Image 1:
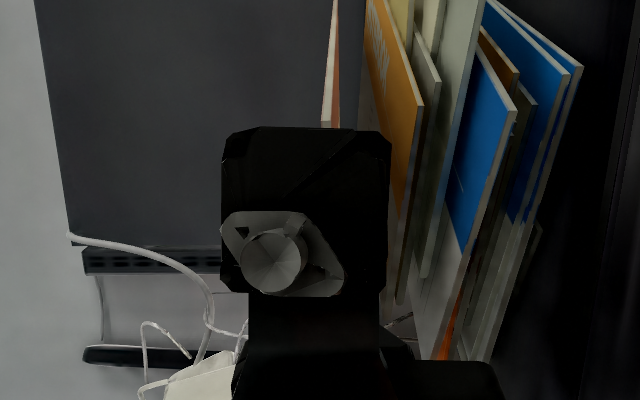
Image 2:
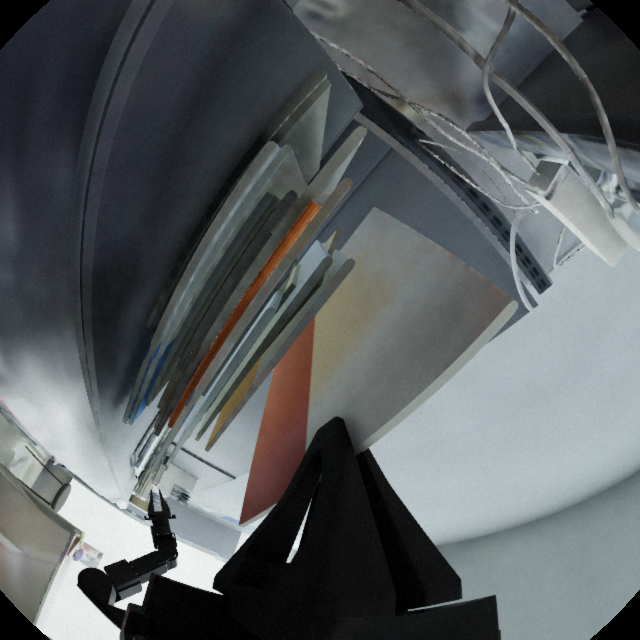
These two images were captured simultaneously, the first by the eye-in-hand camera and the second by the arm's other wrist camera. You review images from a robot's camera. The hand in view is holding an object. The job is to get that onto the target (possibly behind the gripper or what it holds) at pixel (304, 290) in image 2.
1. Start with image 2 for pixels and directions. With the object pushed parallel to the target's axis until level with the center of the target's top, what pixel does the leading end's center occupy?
[301, 301]
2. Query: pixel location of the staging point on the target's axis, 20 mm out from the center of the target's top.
[324, 305]
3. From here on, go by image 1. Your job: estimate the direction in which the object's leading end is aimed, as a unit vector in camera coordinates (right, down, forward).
[1.00, -0.01, -0.05]
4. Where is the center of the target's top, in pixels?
[370, 158]
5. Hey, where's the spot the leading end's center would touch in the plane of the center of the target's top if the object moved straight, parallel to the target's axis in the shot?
[375, 178]
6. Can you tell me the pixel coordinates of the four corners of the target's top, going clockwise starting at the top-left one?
[362, 38], [397, 214], [382, 320], [356, 129]
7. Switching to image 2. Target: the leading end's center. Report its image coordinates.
[326, 319]
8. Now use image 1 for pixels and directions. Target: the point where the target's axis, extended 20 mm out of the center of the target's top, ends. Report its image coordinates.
[340, 158]
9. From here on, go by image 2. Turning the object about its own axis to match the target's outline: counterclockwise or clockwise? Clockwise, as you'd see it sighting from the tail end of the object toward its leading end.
Clockwise
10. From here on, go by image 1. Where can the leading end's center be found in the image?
[338, 179]
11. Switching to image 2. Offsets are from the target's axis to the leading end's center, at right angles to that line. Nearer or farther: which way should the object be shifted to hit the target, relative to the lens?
Farther
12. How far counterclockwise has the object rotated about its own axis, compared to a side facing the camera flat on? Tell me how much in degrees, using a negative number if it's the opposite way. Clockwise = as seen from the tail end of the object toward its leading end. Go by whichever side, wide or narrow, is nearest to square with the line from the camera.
23
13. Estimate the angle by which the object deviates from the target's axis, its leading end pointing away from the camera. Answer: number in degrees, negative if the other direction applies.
-2
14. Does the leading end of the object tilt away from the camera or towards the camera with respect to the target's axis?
Towards
